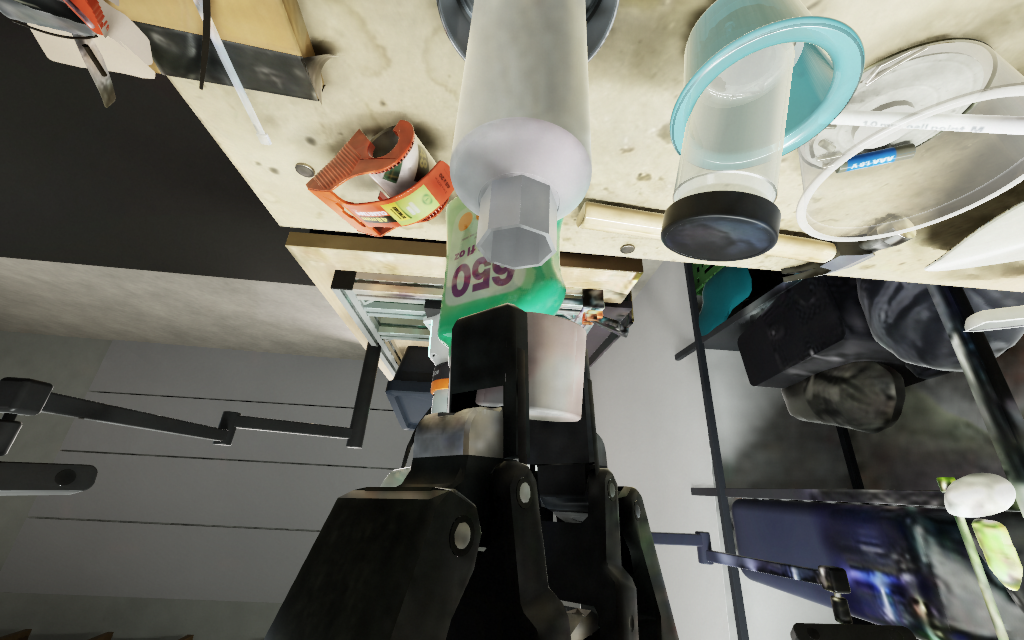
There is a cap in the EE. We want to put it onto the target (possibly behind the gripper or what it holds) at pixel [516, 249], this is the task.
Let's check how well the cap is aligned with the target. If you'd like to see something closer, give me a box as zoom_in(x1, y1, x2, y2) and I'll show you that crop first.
zoom_in(420, 170, 670, 420)
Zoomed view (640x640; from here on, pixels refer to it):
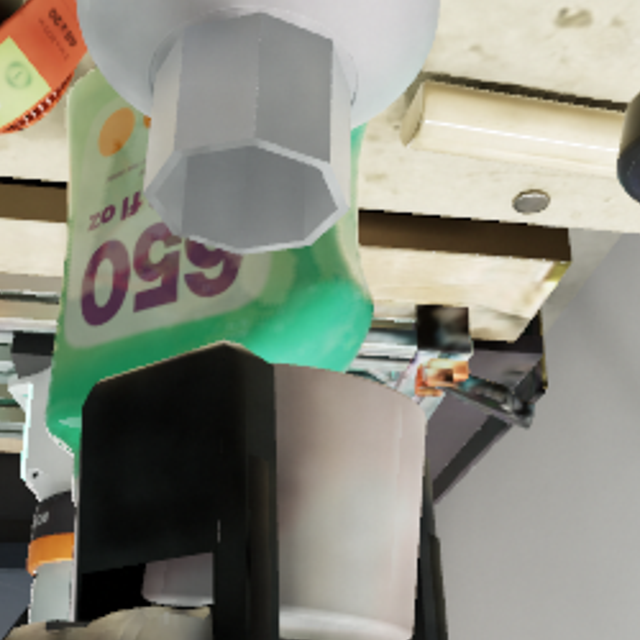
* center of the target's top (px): (246, 202)
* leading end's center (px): (288, 407)
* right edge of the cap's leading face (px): (424, 422)
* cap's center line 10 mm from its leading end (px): (279, 489)
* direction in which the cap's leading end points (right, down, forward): [0.12, -0.94, 0.31]
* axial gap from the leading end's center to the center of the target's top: 28.9 mm
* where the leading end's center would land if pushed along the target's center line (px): (294, 202)
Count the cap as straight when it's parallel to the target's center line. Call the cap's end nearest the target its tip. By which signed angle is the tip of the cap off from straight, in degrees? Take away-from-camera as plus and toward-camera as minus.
-5°
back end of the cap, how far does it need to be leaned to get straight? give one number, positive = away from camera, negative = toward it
-5°
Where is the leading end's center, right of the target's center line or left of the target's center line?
right
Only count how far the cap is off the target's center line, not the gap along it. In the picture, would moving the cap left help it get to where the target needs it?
Yes
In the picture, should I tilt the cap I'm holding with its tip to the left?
Yes
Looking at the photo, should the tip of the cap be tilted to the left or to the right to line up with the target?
To the left.
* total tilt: 7°
